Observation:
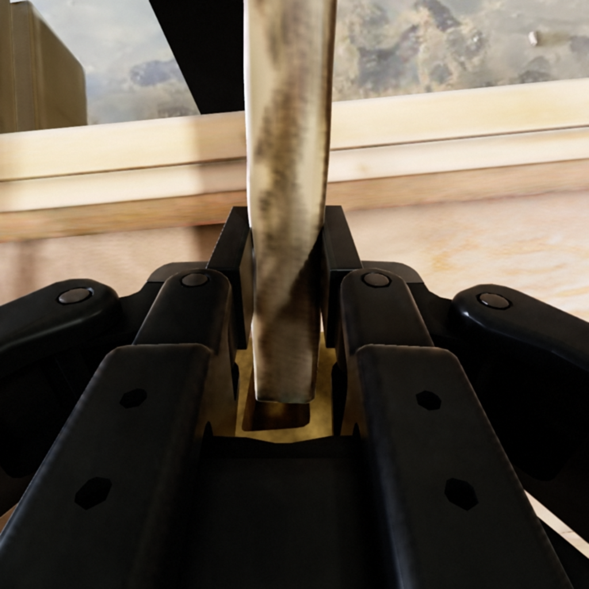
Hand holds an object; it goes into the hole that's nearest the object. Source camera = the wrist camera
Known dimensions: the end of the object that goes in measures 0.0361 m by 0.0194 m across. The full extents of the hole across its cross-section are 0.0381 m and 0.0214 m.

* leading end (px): (289, 369)
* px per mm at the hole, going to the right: 2.9

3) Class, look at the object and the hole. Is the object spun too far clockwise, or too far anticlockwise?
clockwise

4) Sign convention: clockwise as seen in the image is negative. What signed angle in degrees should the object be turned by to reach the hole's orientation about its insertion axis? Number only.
3

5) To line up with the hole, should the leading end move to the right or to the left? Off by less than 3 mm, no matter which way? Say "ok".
left

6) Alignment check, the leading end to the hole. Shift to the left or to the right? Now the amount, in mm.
4.5 mm left
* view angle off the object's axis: 55°

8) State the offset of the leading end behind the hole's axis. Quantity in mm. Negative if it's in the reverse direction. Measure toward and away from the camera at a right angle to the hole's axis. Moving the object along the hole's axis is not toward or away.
+3.4
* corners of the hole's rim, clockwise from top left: (253, 358), (307, 353), (311, 427), (239, 432)

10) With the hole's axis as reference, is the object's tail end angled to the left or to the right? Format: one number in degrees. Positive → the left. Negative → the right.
-7

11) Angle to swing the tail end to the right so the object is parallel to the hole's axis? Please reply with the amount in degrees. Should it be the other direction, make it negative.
-7
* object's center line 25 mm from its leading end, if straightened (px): (281, 305)
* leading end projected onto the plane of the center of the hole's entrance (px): (290, 379)
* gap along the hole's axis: 4.4 mm

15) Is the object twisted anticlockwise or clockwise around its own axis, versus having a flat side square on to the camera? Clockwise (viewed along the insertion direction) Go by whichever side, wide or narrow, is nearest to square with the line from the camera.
clockwise
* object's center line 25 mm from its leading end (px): (290, 304)
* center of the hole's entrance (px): (278, 387)
